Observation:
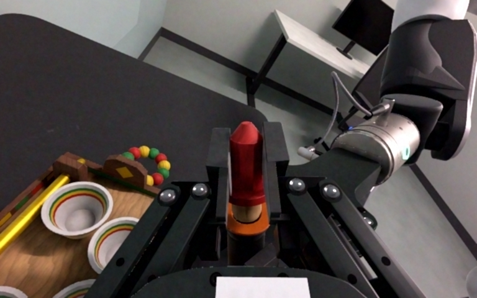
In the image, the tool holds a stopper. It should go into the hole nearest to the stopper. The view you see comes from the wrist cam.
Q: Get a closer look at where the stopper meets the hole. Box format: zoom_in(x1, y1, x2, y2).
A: zoom_in(160, 80, 350, 270)
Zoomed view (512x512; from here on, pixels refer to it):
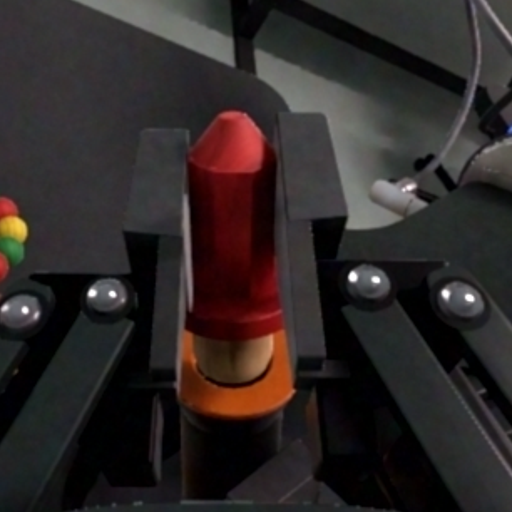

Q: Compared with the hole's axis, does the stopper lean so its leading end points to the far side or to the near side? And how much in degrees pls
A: near side, 0.9 degrees

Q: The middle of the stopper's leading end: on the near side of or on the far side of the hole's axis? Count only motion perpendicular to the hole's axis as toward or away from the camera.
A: near side

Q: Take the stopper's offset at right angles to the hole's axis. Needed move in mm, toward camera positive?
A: -7.7 mm
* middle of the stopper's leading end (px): (231, 358)
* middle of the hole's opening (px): (232, 357)
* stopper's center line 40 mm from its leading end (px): (232, 150)
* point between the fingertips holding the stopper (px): (230, 147)
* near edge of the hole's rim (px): (231, 386)
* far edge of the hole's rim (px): (232, 332)
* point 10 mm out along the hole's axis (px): (232, 317)
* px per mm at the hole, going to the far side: 3.7

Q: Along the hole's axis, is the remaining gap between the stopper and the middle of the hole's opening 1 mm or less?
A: no
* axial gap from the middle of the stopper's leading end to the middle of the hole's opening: 7.1 mm
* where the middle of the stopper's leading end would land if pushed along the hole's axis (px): (231, 387)
